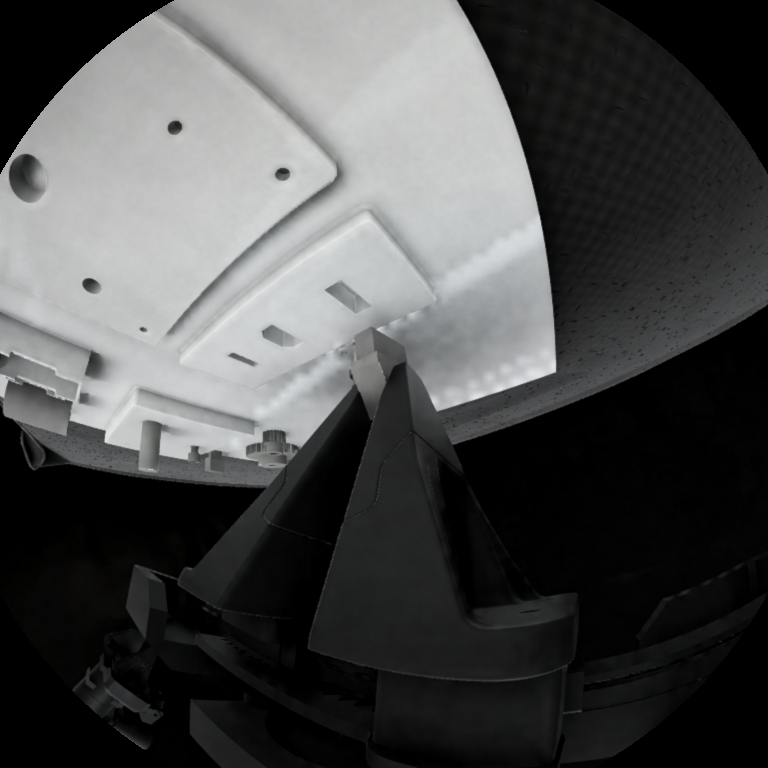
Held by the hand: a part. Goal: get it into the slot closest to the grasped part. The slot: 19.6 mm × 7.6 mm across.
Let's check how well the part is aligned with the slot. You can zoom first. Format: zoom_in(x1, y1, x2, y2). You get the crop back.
zoom_in(280, 240, 450, 410)
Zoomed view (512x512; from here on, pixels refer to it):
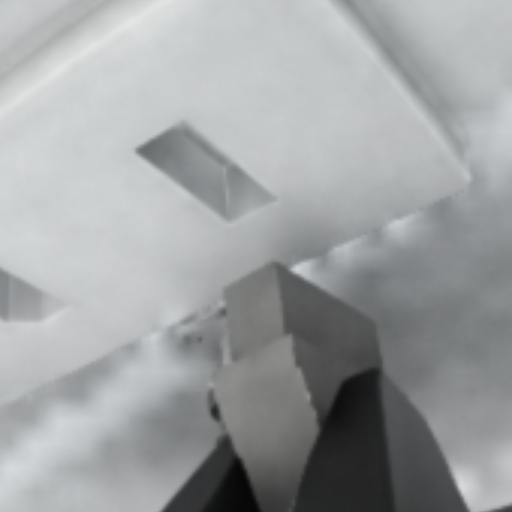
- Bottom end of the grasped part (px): (302, 305)
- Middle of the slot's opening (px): (208, 176)
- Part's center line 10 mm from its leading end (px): (315, 389)
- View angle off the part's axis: 60°
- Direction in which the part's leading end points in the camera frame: [-0.14, -0.92, 0.38]
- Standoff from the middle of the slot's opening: 2.2 cm
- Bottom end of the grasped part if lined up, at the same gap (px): (222, 328)
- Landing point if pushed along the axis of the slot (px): (279, 153)
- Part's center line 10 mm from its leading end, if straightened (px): (315, 388)

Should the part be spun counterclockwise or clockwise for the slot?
Clockwise

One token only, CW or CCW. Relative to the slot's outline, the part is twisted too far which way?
CCW

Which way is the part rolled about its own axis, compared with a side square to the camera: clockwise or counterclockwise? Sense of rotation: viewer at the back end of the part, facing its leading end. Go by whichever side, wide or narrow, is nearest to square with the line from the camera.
Counterclockwise

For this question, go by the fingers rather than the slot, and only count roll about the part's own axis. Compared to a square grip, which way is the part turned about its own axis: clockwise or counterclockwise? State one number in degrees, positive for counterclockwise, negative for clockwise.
2

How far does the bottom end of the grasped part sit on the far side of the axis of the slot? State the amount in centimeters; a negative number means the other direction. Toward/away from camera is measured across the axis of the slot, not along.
-0.3

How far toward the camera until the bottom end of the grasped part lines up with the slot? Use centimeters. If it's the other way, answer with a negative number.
-0.3
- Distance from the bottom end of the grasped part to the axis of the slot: 0.9 cm
